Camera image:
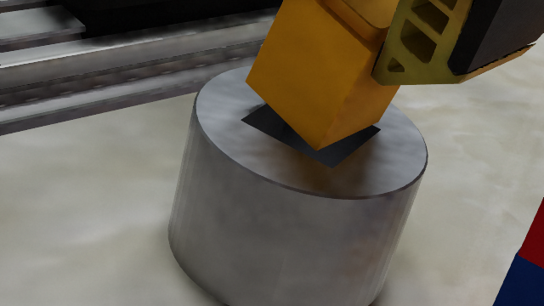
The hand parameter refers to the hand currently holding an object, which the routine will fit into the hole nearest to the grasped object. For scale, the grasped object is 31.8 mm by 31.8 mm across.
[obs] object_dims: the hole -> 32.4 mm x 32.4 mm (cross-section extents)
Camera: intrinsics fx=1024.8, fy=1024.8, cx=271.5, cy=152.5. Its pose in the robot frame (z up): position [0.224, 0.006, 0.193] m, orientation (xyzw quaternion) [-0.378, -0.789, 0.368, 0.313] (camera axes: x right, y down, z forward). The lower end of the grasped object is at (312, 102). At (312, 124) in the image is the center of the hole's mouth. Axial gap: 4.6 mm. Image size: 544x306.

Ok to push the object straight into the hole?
No. Tilt the object's top 10.4° left and 7.2° away from the camera, pivoting on its lower end. Roll it 9.8° counterclockwise, as seen from its top. Shift the object 1.8 mm right and 5.6 mm towards the camera. Then slide it straight in.
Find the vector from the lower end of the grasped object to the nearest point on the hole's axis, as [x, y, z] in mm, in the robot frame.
[4.5, 3.7, 0.0]
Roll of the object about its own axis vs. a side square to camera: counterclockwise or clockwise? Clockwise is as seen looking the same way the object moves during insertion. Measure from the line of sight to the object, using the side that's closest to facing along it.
clockwise
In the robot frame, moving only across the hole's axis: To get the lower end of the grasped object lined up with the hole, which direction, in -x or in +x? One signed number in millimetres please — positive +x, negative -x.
4.5
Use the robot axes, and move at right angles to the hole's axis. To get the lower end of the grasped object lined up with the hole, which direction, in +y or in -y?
+y
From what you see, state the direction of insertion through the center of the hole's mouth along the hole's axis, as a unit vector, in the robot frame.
[0.00, 0.00, -1.00]
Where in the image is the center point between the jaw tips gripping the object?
(346, 40)
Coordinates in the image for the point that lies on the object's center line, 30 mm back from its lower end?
(353, 27)
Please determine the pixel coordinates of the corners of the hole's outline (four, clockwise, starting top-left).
(240, 120), (294, 85), (381, 129), (332, 168)
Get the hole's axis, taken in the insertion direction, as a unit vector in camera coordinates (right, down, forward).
[-0.22, 0.82, 0.53]
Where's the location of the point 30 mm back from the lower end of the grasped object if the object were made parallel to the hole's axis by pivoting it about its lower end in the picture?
(337, 14)
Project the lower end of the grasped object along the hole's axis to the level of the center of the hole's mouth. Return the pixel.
(309, 114)
